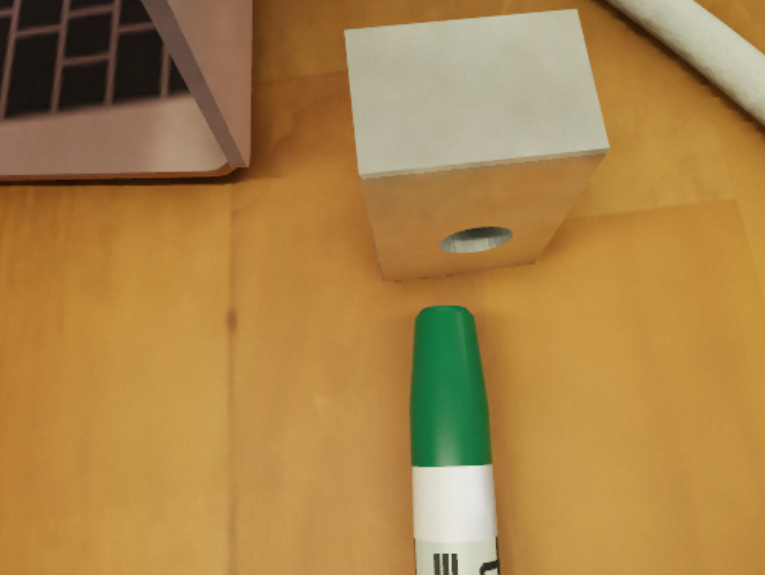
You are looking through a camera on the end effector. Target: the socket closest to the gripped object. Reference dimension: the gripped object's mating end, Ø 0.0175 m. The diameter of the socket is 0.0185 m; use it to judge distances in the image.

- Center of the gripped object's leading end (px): (444, 310)
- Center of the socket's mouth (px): (475, 240)
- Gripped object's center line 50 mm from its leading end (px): (451, 545)
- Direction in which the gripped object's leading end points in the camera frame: [-0.03, -0.96, 0.28]
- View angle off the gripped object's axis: 78°
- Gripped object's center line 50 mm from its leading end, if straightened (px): (476, 543)
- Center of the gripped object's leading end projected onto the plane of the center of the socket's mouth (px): (434, 239)
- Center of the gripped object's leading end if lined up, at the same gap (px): (486, 309)
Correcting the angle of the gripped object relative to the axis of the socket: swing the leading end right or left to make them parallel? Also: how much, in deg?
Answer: Left, 6°
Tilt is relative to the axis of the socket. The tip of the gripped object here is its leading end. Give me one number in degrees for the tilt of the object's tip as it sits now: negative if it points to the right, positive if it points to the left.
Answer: -6°
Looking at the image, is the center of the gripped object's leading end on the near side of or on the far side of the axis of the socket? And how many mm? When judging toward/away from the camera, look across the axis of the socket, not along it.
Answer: Near side, 5.4 mm
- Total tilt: 6°
